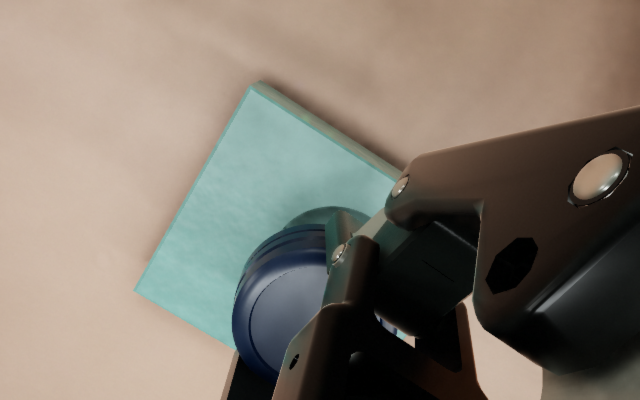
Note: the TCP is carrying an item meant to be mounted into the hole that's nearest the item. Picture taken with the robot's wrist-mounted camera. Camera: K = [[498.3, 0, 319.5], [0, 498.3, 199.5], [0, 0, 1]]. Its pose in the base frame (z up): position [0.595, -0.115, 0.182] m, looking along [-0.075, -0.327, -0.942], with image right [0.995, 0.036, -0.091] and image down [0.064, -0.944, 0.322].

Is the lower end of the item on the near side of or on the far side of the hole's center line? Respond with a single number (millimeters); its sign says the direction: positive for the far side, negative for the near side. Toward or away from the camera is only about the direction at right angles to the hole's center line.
-5.1
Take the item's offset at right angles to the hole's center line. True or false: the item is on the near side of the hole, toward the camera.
True
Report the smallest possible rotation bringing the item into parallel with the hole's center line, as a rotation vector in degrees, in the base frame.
[3, -8, 0]
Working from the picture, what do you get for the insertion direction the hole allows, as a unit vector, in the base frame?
[0.00, 0.00, -1.00]
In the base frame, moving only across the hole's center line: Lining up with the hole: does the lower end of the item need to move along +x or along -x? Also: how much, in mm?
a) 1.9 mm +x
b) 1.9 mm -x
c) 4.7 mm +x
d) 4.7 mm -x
c
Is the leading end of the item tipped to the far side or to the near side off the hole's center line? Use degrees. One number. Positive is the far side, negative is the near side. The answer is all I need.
3
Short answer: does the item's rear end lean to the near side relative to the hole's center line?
Yes
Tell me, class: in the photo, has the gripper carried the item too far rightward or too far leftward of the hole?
It has carried it too far leftward.
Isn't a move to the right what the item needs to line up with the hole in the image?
Yes
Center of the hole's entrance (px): (334, 266)
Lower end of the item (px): (313, 293)
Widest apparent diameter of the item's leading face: 149 px
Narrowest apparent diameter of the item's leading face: 134 px
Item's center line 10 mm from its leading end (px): (314, 309)
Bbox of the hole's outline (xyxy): [270, 206, 399, 322]
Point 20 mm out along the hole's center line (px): (330, 294)
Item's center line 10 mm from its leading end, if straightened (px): (309, 310)
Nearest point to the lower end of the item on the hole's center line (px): (327, 310)
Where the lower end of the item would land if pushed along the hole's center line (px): (321, 251)
